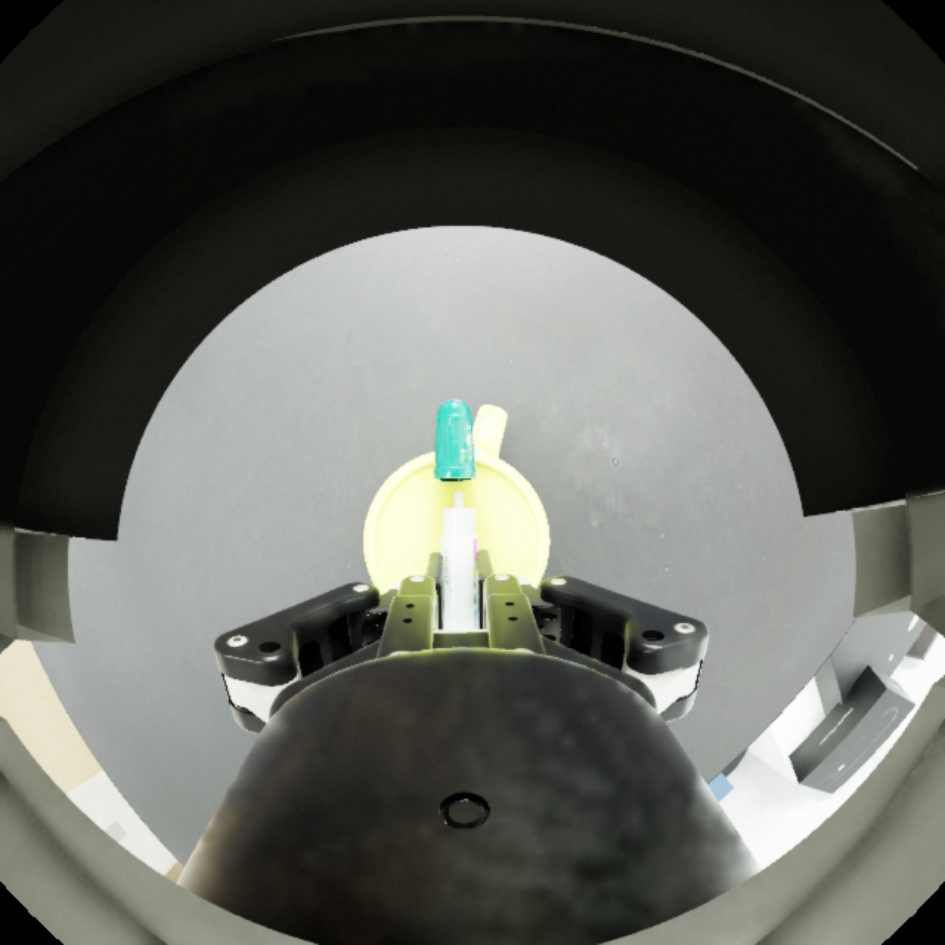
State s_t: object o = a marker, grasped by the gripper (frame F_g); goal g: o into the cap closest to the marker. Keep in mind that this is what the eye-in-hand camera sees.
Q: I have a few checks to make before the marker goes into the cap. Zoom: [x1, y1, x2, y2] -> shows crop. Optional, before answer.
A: [390, 450, 570, 630]
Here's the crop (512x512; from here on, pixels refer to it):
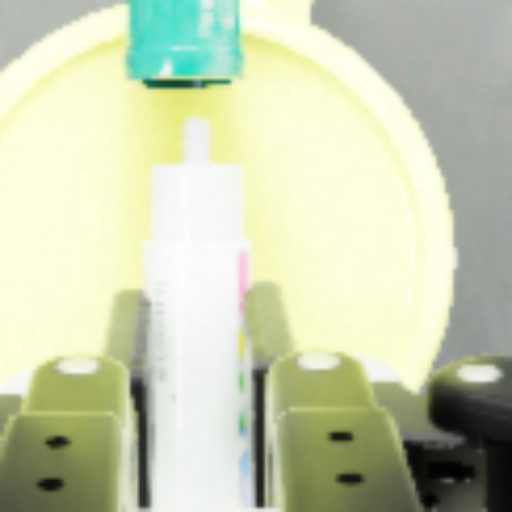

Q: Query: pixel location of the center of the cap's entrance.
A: (184, 82)

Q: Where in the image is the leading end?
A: (196, 116)

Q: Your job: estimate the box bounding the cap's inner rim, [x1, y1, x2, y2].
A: [135, 77, 234, 87]

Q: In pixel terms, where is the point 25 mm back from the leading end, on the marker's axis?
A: (199, 282)

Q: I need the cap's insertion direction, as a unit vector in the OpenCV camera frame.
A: [-0.02, -0.99, 0.11]

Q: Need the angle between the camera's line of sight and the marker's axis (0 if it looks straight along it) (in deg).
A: 86.0

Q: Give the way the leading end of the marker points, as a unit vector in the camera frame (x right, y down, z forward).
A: [-0.02, -0.99, 0.11]

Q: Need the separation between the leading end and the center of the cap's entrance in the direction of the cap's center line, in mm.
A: 4.9

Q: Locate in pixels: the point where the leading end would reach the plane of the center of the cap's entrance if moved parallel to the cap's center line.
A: (195, 83)

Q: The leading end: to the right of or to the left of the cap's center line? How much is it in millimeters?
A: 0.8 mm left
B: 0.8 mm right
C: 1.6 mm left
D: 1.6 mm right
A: D

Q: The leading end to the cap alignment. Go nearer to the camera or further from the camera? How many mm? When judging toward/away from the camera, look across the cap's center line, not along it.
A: Can't tell exactly from this view: somewhere between 23.0 mm nearer and 4.0 mm further. A closer look or another angle would help.
